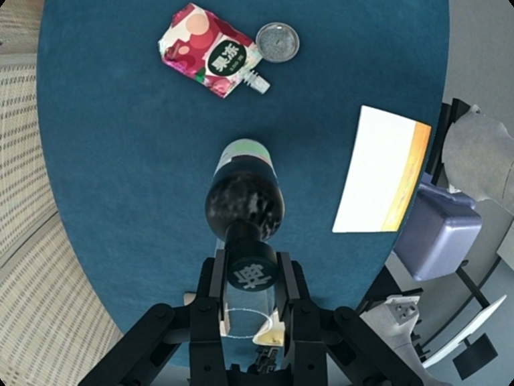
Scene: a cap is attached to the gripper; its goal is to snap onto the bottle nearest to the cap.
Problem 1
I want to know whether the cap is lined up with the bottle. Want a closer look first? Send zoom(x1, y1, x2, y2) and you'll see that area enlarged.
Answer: zoom(200, 200, 300, 300)
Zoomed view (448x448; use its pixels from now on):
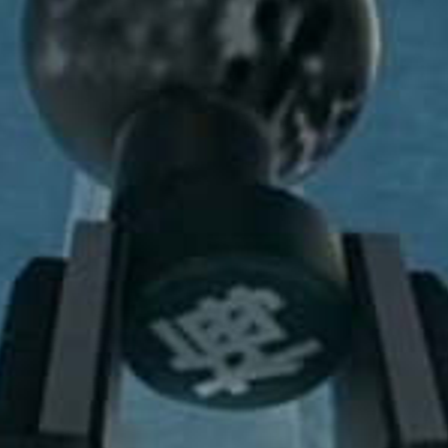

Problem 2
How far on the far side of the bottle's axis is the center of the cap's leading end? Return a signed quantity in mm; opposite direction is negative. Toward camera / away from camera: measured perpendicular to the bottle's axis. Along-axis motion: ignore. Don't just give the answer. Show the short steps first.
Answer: Leading end at (232, 265), bottle at (194, 232)
Gap along the axis ≈ 5.0 mm
Pushed straight on, it lands at (231, 240)
Its miss has a component of 7.8 px further from the camera
Scale that way ≈ 5.23 px/mm
Offset = 7.8 / 5.23 = 1.5 mm
=> 1.5

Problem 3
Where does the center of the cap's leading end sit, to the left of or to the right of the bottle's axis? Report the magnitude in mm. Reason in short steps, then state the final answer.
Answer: Leading end at (232, 265), bottle at (194, 232)
Gap along the axis ≈ 5.0 mm
Pushed straight on, it lands at (231, 240)
Its miss has a component of 37.6 px to the right
Scale that way ≈ 7.22 px/mm
Offset = 37.6 / 7.22 = 5.2 mm
=> 5.2 mm right

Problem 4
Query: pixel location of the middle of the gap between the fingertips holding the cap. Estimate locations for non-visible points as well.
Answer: (232, 308)

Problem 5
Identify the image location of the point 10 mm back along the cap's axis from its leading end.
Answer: (234, 316)

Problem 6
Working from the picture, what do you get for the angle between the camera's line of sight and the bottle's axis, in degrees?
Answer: 42

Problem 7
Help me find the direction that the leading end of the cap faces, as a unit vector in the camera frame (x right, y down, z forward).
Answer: [-0.04, -0.43, 0.90]

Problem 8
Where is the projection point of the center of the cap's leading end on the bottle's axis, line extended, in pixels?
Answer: (193, 257)
